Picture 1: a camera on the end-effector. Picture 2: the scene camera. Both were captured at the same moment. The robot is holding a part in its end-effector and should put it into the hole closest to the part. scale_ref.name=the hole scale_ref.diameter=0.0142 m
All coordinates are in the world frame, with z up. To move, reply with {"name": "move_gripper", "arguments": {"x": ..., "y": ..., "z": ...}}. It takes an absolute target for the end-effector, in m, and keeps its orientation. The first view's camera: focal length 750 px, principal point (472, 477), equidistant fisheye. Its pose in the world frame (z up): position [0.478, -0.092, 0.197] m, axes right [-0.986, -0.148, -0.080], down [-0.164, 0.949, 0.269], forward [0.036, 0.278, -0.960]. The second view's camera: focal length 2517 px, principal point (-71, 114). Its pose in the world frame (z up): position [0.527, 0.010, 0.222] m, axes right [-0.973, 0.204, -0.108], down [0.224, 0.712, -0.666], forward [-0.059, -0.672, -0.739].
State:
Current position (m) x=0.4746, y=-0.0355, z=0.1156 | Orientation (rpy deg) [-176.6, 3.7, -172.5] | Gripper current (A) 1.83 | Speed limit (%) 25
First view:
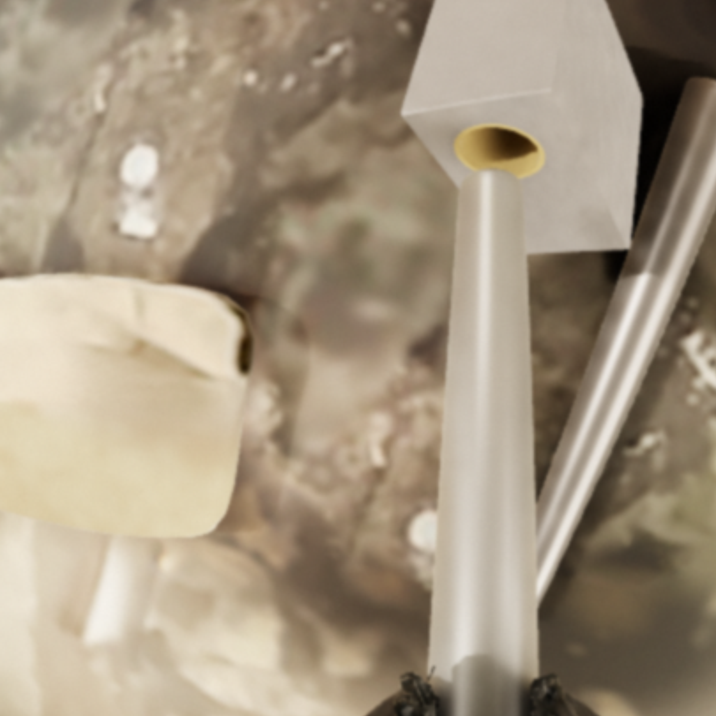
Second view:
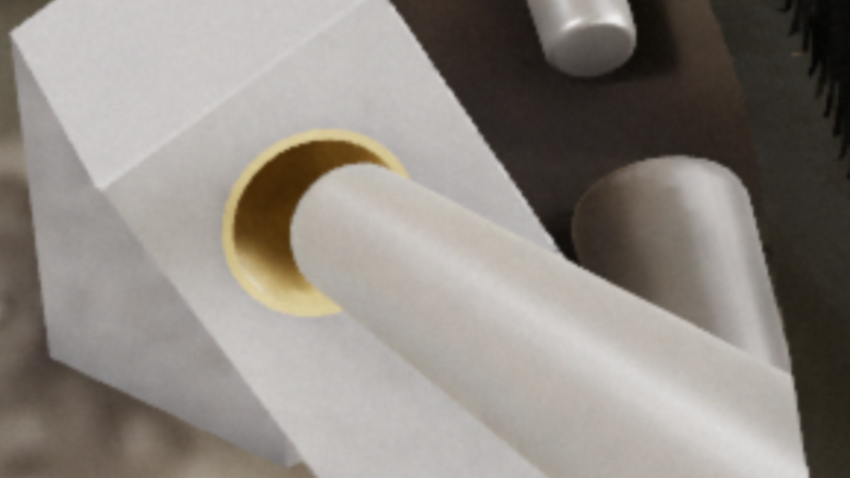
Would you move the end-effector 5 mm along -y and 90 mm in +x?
{"name": "move_gripper", "arguments": {"x": 0.5646, "y": -0.0405, "z": 0.1156}}
